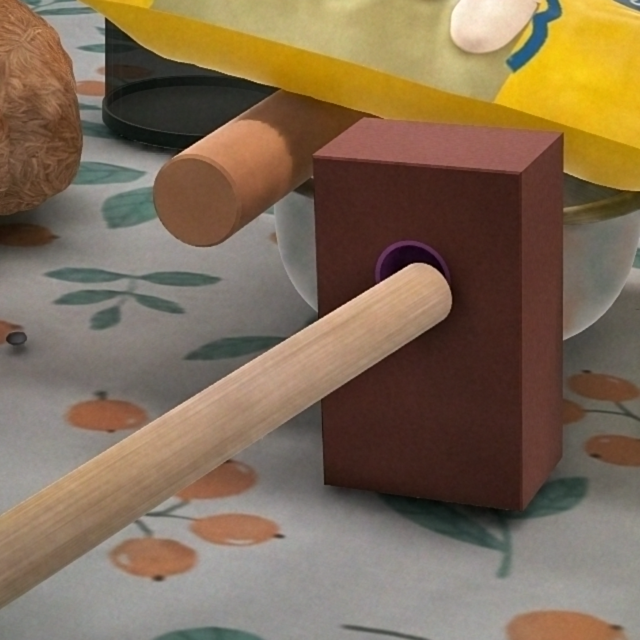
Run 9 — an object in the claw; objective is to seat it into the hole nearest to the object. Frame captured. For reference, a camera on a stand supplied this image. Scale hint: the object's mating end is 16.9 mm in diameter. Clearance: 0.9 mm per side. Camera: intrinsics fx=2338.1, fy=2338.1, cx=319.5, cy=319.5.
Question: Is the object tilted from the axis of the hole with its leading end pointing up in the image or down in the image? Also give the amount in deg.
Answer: up, 4°
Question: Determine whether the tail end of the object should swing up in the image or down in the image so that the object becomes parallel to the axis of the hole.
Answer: up
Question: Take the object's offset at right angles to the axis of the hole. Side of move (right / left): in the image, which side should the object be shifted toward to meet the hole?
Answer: Left
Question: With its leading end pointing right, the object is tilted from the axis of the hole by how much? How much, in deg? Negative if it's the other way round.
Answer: 14
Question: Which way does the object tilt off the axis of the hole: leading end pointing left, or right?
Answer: right
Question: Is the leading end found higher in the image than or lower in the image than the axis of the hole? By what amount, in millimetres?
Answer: lower, 2 mm
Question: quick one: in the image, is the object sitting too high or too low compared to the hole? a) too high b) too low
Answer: b
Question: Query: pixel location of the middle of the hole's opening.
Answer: (412, 278)
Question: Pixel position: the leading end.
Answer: (426, 292)
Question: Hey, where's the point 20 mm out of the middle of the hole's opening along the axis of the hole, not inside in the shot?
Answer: (386, 303)
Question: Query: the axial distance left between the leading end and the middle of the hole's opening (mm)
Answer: 4 mm
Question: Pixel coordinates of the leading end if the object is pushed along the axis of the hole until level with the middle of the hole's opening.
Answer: (431, 287)
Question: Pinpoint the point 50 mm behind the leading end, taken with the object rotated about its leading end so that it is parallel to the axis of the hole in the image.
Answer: (359, 357)
